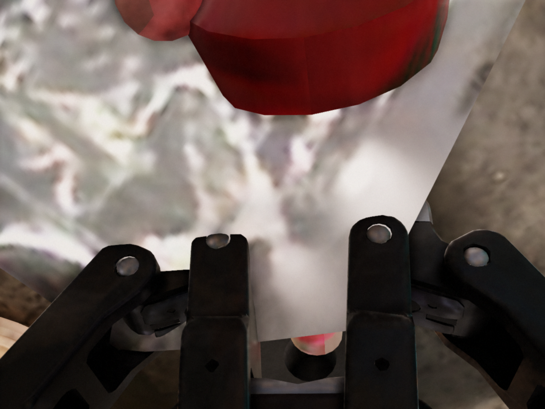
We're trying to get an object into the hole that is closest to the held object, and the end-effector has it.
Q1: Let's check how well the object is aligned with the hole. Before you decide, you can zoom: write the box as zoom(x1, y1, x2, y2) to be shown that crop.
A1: zoom(260, 259, 410, 409)
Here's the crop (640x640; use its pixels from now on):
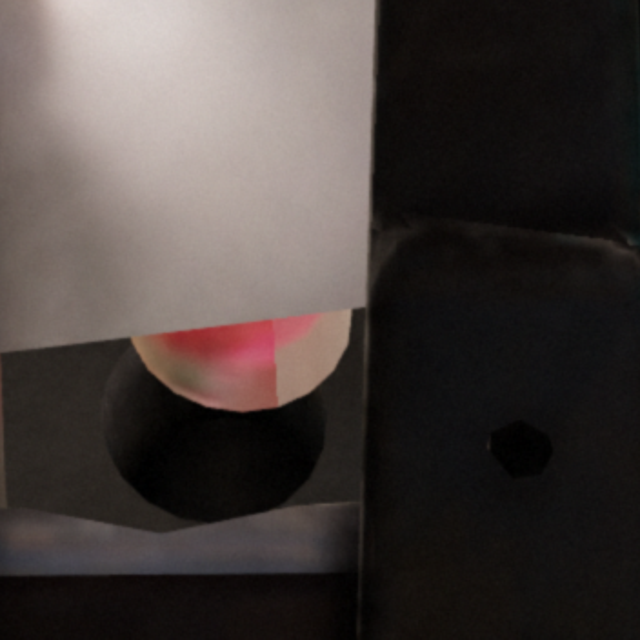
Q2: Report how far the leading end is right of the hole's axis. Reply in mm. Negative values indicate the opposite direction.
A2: 3.8
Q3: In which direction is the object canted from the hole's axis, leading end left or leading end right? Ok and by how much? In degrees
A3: left, 1 degree
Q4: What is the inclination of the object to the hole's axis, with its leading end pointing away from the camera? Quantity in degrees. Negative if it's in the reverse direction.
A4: -7
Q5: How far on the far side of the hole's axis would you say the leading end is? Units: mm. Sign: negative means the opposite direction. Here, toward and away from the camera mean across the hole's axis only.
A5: -7.5
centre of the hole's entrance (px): [213, 415]
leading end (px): [238, 314]
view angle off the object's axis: 31 degrees
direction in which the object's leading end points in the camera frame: [0.10, 0.67, 0.74]
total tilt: 7 degrees
